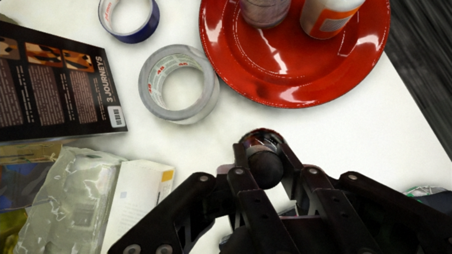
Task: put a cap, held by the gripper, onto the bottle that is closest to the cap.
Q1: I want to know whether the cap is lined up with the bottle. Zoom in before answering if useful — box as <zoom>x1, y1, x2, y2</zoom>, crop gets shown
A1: <zoom>210, 100, 310, 200</zoom>
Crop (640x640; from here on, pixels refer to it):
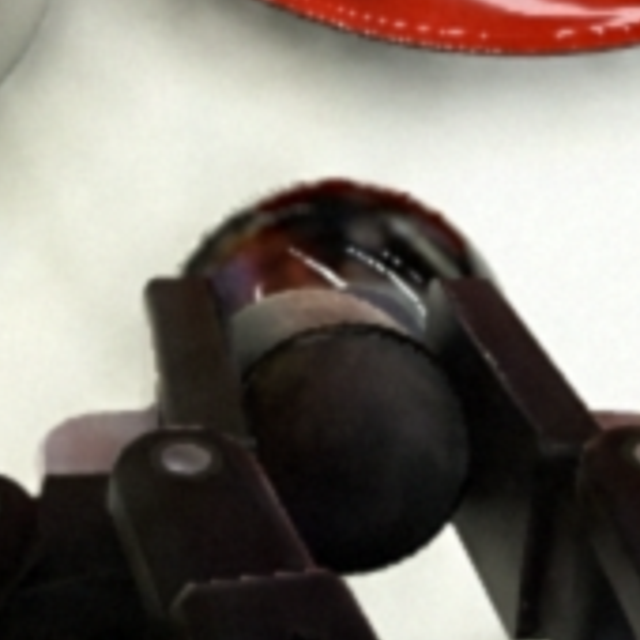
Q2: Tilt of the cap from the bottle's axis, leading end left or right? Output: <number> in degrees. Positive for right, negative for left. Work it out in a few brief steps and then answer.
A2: Leading end at (307, 404)
20 mm back along its center line: (346, 453)
If it were straight, that would be at (313, 418)
The difference has a component of 32.7 px right
At about 10.16 px/mm, that's 32.7 / 10.16 = 3.2 mm
Its rear end leans asin(3.2 / 20) = 9° that way, so its leading end points left
Answer: -9
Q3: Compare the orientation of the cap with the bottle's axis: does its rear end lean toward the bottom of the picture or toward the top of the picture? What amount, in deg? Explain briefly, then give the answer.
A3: Leading end at (307, 404)
20 mm back along its center line: (346, 453)
If it were straight, that would be at (313, 418)
The difference has a component of 35.3 px toward the bottom of the picture
At about 10.17 px/mm, that's 35.3 / 10.17 = 3.5 mm
Its rear end leans asin(3.5 / 20) = 10° that way, so its leading end points toward the top of the picture
Answer: 10° down
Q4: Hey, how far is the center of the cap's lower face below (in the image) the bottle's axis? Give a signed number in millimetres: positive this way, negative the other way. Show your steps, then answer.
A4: Leading end at (307, 404), bottle at (350, 367)
Gap along the axis ≈ 38.1 mm
Pushed straight on, it lands at (298, 384)
Its miss has a component of 17.0 px toward the bottom of the picture
Scale that way ≈ 7.34 px/mm
Offset = 17.0 / 7.34 = 2.3 mm
Answer: 2.3
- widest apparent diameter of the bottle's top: 165 px
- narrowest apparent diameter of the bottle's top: 160 px
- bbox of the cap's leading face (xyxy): [188, 287, 424, 519]
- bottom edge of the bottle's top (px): (351, 450)
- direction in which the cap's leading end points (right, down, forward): [-0.06, -0.09, 0.99]
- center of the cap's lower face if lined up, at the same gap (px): (371, 384)
